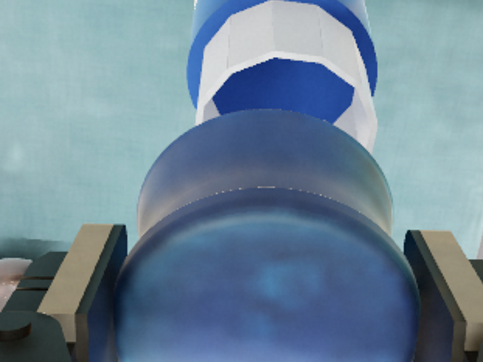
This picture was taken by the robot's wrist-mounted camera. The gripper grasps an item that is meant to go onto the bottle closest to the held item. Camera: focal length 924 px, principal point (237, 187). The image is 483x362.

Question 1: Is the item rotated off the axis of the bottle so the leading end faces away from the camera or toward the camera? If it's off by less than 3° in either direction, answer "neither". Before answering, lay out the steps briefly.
Leading end at (264, 221)
30 mm back along its center line: (265, 329)
If it were straight, that would be at (265, 331)
The difference has a component of 1.4 px toward the camera
At about 4.9 px/mm, that's 1.4 / 4.9 = 0.3 mm
Its tail end leans asin(0.3 / 30) = 1° that way, so its leading end points away from the camera
=> neither
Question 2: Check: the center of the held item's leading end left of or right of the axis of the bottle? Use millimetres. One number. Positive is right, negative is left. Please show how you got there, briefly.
Leading end at (264, 221), bottle at (284, 136)
Gap along the axis ≈ 34.1 mm
Pushed straight on, it lands at (264, 130)
Its miss has a component of 20.2 px left
Scale that way ≈ 4.67 px/mm
Offset = 20.2 / 4.67 = 4.3 mm
=> -4.3
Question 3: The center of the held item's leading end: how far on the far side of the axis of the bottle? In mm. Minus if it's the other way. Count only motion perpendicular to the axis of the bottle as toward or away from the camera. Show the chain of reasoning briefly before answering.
Leading end at (264, 221), bottle at (284, 136)
Gap along the axis ≈ 34.1 mm
Pushed straight on, it lands at (264, 130)
Its miss has a component of 6.1 px toward the camera
Scale that way ≈ 4.09 px/mm
Offset = 6.1 / 4.09 = 1.5 mm
=> -1.5
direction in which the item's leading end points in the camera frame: [0.02, -0.53, 0.85]
